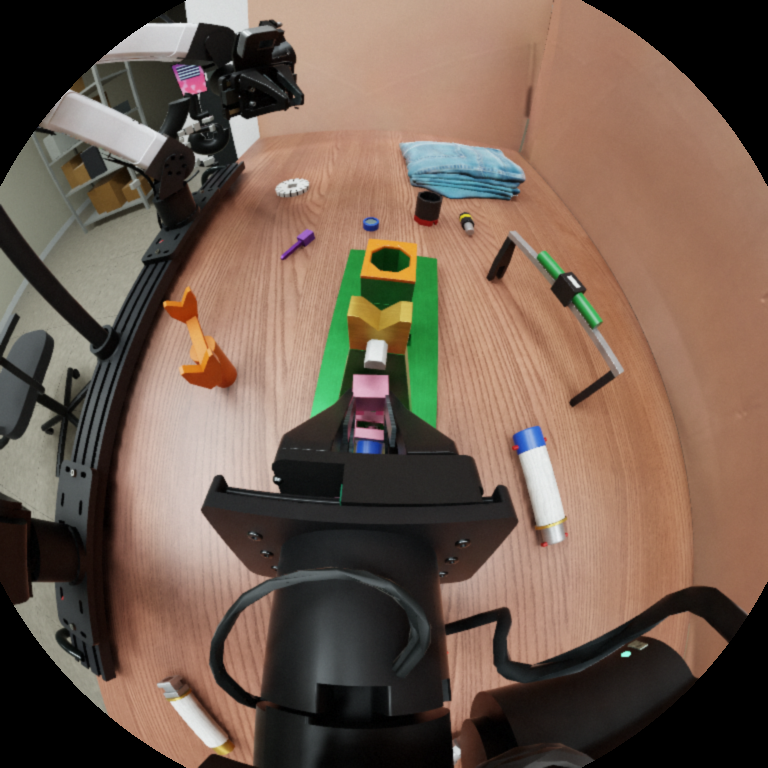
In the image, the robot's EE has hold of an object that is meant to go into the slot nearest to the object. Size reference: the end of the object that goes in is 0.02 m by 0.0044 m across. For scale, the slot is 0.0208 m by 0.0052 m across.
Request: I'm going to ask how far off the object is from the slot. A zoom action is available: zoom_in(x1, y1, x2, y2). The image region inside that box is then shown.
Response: zoom_in(330, 350, 430, 450)
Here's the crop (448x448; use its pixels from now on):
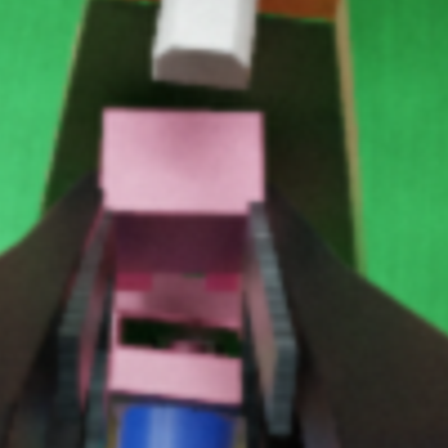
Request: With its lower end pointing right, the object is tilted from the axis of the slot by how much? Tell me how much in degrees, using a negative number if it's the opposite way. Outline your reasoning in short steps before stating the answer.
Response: Lower end at (177, 283)
30 mm back along its center line: (180, 207)
If it were straight, that would be at (179, 208)
The difference has a component of 0.9 px right
At about 7.46 px/mm, that's 0.9 / 7.46 = 0.1 mm
Its top leans asin(0.1 / 30) = 0° that way
Answer: 0
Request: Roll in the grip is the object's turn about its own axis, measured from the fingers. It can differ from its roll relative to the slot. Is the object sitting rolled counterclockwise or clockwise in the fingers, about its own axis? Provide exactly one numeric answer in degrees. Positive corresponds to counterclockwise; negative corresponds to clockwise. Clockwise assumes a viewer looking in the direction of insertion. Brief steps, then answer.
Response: Across its lower end, its midline runs from (115, 283) to (240, 284)
Square in the fingers, that would run from (115, 281) to (240, 285)
So it's rolled about 1° counterclockwise
Answer: 1
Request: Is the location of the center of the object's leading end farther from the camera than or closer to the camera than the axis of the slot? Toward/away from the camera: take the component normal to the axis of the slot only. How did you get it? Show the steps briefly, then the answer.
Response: Lower end at (177, 283), slot at (185, 336)
Gap along the axis ≈ 5.2 mm
Pushed straight in, it lands at (177, 294)
Its miss has a component of 41.0 px farther from the camera
Scale that way ≈ 6.01 px/mm
Offset = 41.0 / 6.01 = 6.8 mm
Answer: Farther
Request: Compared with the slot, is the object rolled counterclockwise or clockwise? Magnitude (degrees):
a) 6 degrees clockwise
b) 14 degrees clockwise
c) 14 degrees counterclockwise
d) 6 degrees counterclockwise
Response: d
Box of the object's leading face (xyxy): [115, 271, 240, 295]
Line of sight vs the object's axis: 20 degrees
